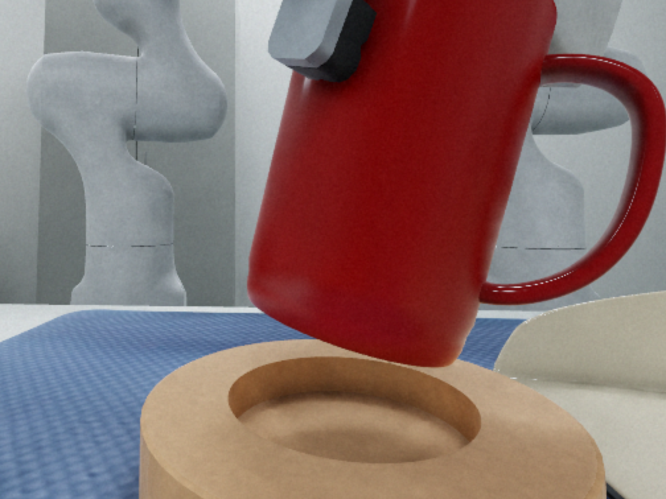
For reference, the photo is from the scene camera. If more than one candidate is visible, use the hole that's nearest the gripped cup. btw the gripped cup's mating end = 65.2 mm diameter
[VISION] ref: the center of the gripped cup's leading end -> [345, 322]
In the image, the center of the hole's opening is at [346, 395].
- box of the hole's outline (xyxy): [228, 356, 480, 463]
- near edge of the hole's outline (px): [347, 461]
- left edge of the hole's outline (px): [231, 385]
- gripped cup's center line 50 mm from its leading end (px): [385, 160]
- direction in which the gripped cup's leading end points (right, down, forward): [-0.25, 0.97, -0.04]
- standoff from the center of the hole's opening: 0.0208 m
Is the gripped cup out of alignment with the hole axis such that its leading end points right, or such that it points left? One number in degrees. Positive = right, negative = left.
-15
